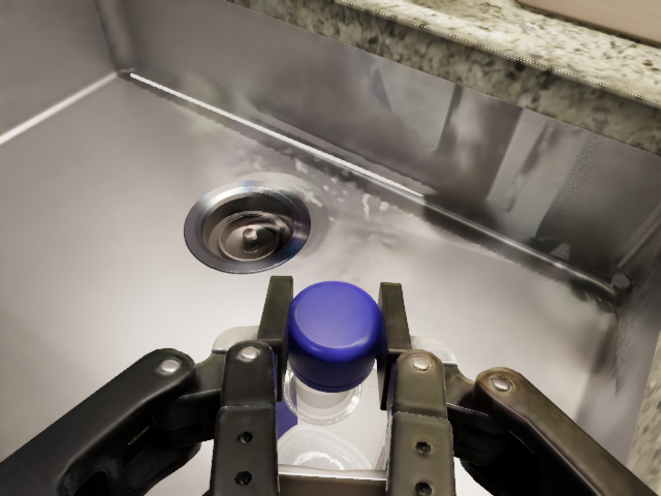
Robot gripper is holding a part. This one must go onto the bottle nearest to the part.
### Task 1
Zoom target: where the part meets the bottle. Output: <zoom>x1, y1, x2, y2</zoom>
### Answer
<zoom>250, 280, 400, 430</zoom>
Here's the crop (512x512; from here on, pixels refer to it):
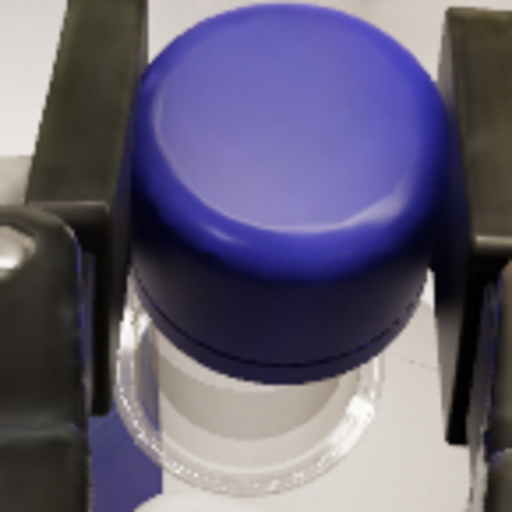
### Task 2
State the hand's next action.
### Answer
Swing the part's top 3° closer to the camera, pivoting on its lower end. Move the part 2.4 mm left. Then slide it straight on.
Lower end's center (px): (278, 246)
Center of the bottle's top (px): (252, 273)
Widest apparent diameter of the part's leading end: 302 px
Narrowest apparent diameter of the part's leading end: 264 px
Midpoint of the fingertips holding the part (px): (287, 80)
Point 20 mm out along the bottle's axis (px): (256, 174)
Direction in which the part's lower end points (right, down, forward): [-0.05, 0.68, 0.73]
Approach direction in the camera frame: [-0.03, 0.64, 0.77]
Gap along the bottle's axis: 6.6 mm
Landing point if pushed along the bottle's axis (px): (276, 276)
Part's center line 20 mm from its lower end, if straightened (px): (285, 141)
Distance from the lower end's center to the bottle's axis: 2.5 mm
